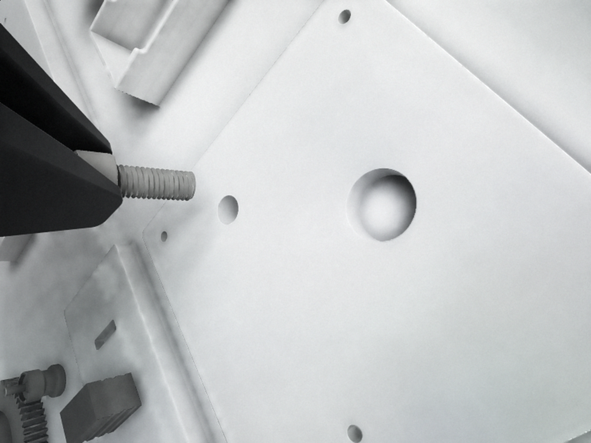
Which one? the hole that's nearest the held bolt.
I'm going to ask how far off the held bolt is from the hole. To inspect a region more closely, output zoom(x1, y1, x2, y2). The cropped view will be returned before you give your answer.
zoom(80, 90, 300, 310)
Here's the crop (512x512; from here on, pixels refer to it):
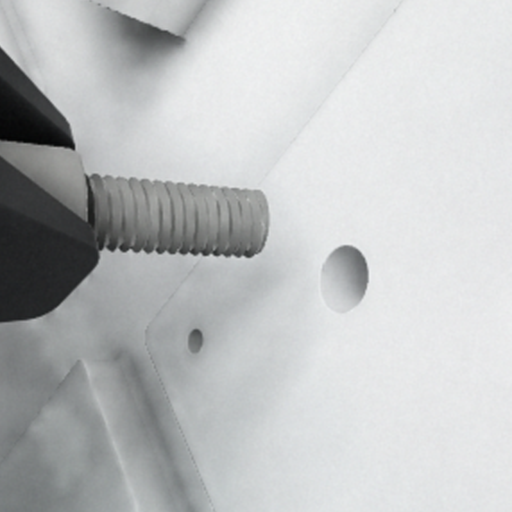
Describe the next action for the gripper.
Swing the held bolt's back end 7° toward the top of the picture and 15° nearer to the camera, pivoting on its leading end. Shift the held bolt 0.0048 m toward the bottom of the picture and 0.0008 m nearer to the camera. Then slide it straight in.
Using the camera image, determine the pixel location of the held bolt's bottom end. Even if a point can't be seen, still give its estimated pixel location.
(255,224)
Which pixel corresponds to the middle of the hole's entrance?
(342,279)
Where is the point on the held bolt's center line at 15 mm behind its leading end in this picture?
(124,214)
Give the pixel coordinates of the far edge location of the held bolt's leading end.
(241,221)
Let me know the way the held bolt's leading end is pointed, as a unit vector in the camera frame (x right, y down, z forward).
[0.78, 0.01, 0.63]
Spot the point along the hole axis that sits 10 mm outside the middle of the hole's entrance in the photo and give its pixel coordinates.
(284,269)
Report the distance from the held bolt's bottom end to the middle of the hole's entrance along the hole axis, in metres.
0.0149
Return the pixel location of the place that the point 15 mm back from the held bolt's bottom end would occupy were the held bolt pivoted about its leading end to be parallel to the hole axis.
(142,200)
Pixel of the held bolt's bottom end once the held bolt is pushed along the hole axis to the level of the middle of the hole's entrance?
(344,243)
